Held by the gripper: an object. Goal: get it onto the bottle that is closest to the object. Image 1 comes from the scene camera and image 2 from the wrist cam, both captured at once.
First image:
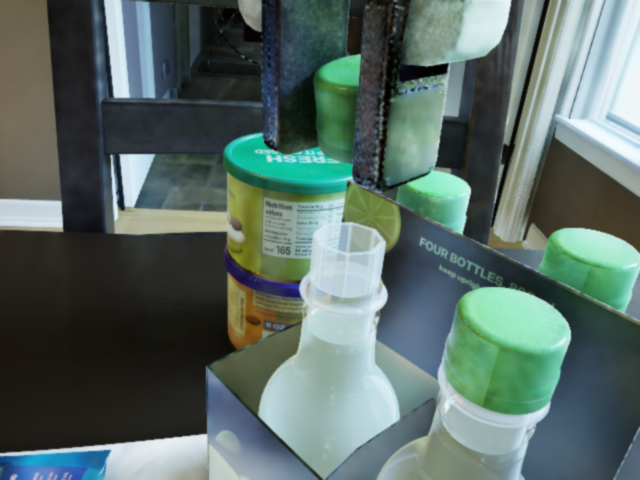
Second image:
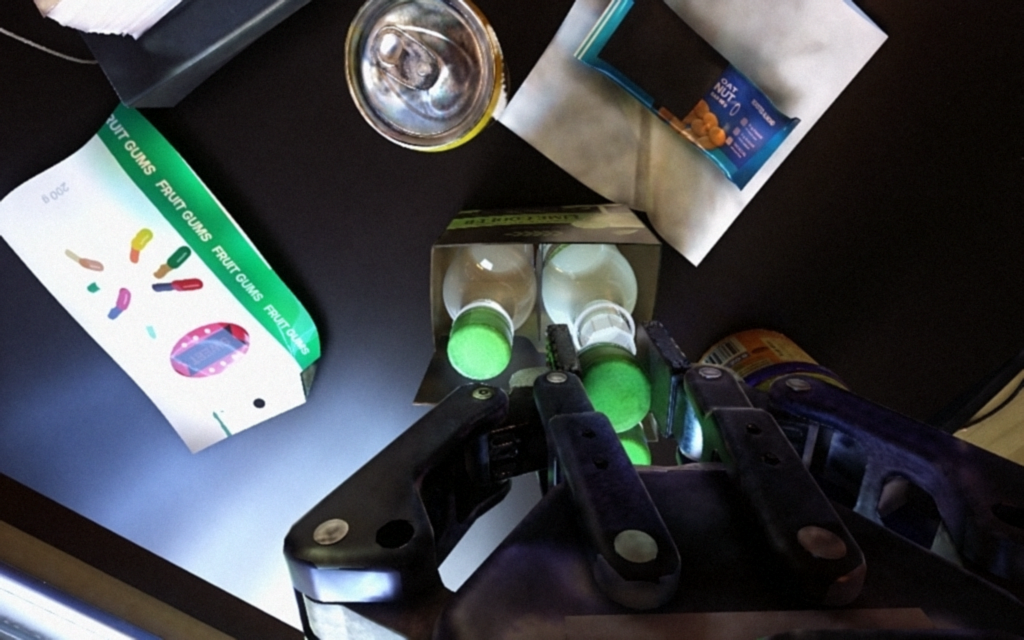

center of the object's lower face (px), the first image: (371, 140)
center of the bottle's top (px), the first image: (349, 238)
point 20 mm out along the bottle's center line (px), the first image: (356, 172)
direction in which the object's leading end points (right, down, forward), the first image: [0.10, 0.81, 0.58]
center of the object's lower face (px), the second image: (602, 378)
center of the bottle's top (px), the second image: (610, 350)
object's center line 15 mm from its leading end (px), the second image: (611, 392)
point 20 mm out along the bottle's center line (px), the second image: (618, 374)
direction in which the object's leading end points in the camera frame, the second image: [0.00, -0.18, 0.98]
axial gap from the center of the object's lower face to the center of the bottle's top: 31.9 mm
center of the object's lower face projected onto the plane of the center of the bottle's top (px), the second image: (590, 338)
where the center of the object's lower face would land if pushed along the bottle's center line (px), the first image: (357, 254)
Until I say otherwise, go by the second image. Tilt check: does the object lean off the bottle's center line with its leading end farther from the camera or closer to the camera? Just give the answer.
farther
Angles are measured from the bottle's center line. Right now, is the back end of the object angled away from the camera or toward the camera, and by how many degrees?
Toward the camera, 11 degrees
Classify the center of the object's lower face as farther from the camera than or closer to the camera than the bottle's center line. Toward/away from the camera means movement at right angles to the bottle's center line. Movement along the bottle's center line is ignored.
closer
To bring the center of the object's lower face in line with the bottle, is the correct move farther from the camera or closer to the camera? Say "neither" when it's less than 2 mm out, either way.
farther
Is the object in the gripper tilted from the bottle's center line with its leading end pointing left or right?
left
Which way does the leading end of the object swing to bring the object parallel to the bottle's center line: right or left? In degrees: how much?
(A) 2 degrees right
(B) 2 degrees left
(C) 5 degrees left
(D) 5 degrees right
D
